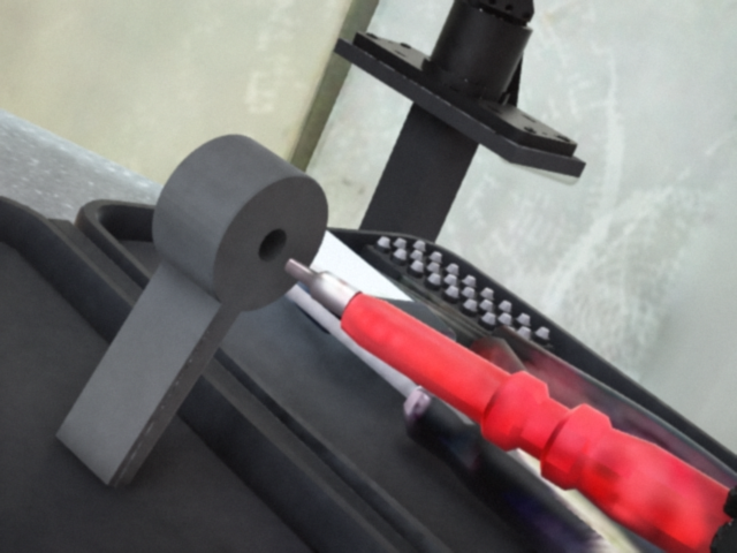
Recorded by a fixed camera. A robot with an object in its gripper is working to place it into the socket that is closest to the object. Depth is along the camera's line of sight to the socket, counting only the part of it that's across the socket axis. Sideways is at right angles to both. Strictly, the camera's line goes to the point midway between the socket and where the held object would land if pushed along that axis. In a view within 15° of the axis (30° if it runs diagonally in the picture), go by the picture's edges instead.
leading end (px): [288, 264]
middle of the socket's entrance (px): [272, 245]
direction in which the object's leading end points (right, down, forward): [-0.80, -0.48, 0.36]
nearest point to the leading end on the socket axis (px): [284, 253]
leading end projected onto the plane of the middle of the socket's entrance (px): [277, 256]
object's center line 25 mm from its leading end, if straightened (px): [374, 326]
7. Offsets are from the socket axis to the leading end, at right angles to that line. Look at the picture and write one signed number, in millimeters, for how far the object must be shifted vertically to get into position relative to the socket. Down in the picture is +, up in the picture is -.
-1 mm
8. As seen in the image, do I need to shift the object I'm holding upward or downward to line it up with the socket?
upward
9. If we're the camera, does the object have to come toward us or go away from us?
toward us
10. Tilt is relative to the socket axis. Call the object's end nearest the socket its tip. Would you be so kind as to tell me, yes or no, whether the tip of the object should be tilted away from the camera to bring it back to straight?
Yes
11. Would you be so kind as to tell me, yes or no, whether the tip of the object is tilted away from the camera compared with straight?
No
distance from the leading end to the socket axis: 4 mm
